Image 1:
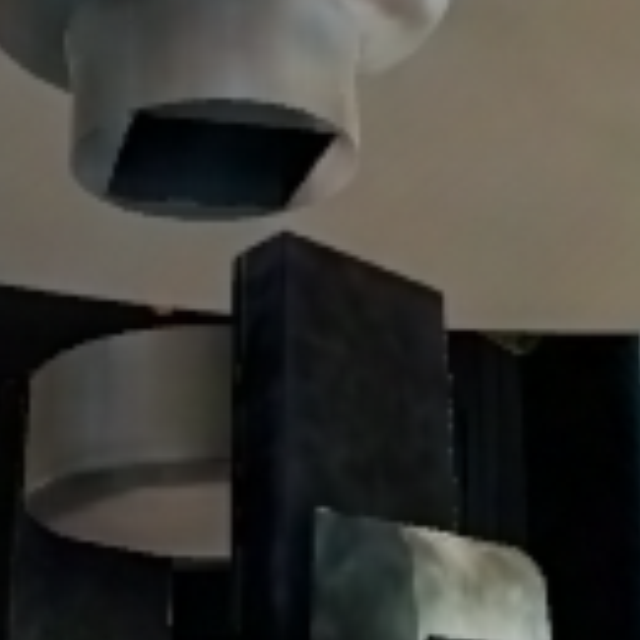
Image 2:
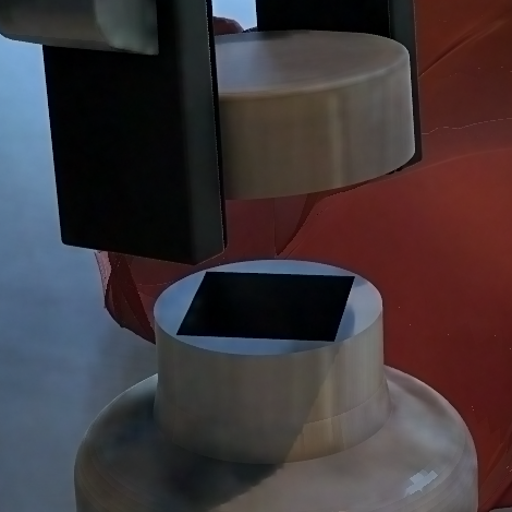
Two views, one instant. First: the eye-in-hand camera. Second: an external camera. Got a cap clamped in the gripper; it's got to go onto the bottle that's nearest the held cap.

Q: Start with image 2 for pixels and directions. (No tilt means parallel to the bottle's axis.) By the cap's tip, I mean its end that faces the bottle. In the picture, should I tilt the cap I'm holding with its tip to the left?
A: Yes

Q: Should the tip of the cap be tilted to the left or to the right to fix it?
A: The tip should be tilted to the left.

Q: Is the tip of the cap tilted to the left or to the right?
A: The tip is tilted to the right.

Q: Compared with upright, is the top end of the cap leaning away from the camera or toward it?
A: away

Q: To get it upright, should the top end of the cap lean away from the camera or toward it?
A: toward

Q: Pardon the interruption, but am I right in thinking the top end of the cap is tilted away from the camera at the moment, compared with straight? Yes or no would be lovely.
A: Yes

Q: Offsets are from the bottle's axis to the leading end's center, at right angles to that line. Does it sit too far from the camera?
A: No.

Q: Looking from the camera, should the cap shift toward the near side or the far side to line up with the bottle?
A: Far side
